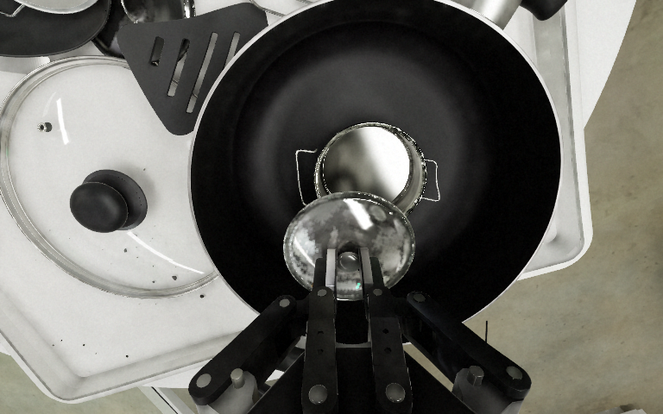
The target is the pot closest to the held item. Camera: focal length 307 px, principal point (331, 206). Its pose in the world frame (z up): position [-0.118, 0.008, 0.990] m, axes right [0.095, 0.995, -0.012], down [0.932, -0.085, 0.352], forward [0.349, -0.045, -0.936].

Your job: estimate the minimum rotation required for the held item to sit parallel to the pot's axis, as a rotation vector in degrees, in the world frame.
[0, -6, 0]
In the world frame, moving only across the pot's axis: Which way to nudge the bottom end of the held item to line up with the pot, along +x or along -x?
-x
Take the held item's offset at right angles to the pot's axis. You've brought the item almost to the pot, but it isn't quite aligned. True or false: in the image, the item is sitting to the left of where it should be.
True
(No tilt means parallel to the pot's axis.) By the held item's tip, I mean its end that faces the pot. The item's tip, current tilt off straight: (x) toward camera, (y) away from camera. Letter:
x
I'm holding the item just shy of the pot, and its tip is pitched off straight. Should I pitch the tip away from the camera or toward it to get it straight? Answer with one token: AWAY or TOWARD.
AWAY
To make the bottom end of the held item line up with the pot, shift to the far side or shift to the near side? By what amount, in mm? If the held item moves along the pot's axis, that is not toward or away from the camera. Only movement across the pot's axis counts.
26 mm to the near side
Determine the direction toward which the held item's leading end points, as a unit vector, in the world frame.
[-0.11, 0.00, -0.99]
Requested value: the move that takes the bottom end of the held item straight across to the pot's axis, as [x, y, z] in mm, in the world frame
[-28.3, 18.3, 0.0]
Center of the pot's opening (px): (373, 206)
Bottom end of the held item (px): (349, 250)
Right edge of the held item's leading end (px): (414, 239)
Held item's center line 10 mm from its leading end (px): (349, 258)
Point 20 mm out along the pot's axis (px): (376, 218)
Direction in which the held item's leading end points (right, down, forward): [0.00, -0.45, 0.89]
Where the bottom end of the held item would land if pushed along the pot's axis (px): (348, 246)
